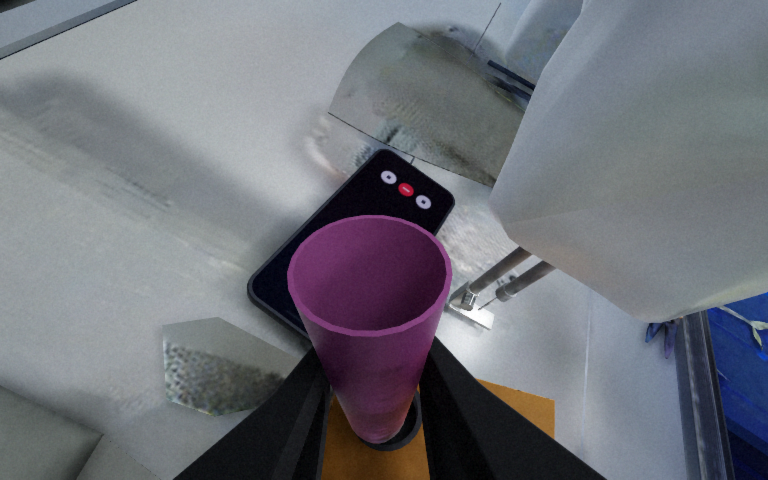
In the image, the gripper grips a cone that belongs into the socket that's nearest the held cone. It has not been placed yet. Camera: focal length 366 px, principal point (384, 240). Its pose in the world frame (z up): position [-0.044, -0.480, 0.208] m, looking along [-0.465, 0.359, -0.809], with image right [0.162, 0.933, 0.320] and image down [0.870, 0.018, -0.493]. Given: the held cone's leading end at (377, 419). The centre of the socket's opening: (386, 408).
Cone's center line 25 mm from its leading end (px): (376, 389)
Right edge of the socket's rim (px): (418, 408)
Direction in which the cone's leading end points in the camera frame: [0.00, 0.74, 0.68]
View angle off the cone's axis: 21.3°
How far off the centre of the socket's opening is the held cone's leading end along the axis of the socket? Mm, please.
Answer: Can't tell exactly when looking along the axis: probably 0 to 13 mm. A side view would help.
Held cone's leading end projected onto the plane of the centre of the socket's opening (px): (377, 421)
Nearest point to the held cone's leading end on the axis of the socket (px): (385, 406)
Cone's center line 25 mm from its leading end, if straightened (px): (374, 403)
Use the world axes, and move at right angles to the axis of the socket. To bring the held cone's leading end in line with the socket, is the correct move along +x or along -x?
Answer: -x
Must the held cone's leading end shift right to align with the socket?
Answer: Yes
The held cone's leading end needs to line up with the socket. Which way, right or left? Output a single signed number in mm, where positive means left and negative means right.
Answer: -3.3
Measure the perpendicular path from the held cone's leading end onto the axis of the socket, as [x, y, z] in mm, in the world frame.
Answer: [-4.0, 4.1, 0.7]
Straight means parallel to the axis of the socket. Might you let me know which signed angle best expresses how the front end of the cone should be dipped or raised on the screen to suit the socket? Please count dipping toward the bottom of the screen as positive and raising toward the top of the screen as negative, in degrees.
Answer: -10.4°
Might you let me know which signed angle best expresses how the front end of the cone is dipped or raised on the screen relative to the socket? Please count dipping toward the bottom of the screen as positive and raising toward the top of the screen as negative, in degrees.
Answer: +10.4°
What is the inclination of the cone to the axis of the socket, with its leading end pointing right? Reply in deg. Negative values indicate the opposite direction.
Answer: -0.8
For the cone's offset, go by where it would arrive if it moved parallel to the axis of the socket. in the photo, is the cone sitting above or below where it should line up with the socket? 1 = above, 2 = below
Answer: 2
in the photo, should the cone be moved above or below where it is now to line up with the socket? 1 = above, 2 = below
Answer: 1
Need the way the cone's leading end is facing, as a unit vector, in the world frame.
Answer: [0.33, 0.26, -0.91]
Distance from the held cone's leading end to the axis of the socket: 5.8 mm
